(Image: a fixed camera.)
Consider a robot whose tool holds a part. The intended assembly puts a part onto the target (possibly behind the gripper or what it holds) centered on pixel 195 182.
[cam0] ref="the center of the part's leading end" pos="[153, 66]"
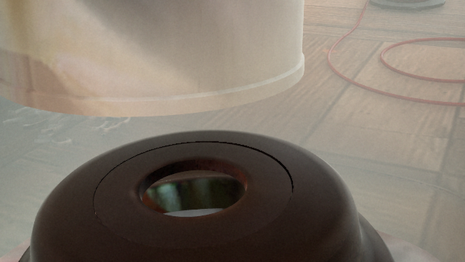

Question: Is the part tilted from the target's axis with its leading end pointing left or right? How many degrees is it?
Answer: left, 3°

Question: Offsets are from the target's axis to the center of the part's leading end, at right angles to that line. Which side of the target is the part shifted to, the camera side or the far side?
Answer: The far side, 14.4 mm.

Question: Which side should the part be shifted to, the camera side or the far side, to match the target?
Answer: The camera side, 14.4 mm.

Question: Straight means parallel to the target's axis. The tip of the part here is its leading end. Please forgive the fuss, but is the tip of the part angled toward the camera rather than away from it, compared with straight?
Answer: Yes

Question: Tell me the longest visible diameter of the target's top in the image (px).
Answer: 234 px

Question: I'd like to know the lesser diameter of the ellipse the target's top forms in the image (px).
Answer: 121 px

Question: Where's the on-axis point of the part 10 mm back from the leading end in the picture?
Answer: [151, 18]

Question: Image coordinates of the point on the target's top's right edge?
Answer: [308, 170]

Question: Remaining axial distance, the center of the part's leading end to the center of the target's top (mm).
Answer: 20.7 mm

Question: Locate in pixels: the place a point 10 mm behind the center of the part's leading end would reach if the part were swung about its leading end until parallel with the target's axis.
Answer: [148, 19]

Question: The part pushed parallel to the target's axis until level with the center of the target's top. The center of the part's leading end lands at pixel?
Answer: [163, 153]
